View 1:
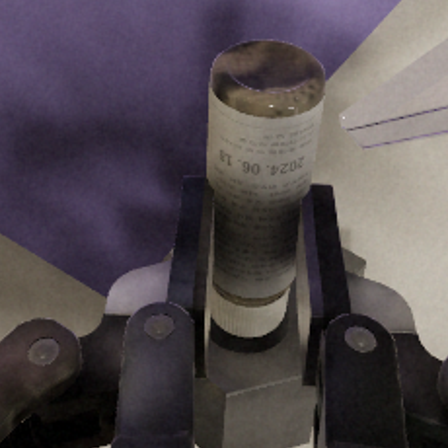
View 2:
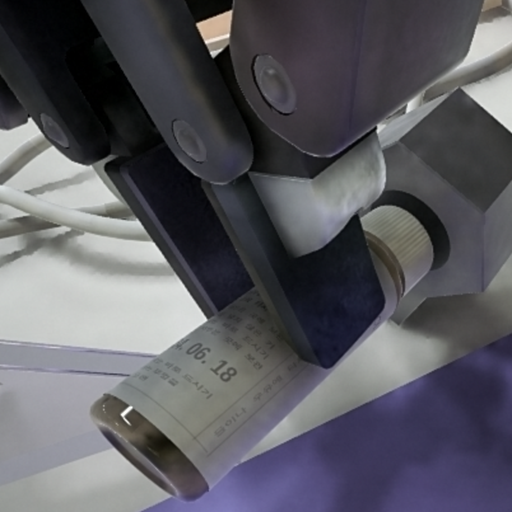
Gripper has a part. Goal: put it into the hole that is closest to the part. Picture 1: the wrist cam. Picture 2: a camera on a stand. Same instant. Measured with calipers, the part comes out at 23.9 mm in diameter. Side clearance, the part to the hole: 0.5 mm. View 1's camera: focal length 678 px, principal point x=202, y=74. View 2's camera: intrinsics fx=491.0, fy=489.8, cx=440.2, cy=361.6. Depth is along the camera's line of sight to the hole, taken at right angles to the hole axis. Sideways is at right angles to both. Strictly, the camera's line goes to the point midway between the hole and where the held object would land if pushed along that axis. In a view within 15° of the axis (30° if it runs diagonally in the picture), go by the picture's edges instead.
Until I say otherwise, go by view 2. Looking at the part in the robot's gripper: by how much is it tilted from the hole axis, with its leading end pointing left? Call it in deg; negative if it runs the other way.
-5
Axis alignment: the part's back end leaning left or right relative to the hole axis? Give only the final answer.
left
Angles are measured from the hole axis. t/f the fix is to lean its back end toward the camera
false
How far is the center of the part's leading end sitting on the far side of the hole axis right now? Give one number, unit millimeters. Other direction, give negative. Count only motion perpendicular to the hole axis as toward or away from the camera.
1
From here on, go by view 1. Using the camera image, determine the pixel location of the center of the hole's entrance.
x=244, y=315
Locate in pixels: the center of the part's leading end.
x=246, y=304
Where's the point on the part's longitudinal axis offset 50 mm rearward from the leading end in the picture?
x=259, y=167
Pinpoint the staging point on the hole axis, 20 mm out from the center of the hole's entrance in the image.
x=248, y=260
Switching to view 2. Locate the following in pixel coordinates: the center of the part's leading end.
x=400, y=242
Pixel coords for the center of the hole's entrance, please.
x=409, y=232
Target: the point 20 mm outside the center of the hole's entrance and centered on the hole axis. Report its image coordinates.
x=365, y=279
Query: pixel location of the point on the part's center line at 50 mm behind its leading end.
x=259, y=359
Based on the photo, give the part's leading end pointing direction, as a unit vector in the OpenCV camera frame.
[0.53, -0.62, 0.58]
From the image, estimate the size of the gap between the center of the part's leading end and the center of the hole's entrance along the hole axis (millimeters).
4 mm
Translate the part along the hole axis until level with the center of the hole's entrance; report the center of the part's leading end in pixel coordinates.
x=408, y=233
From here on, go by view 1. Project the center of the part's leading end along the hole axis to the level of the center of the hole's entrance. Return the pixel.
x=245, y=314
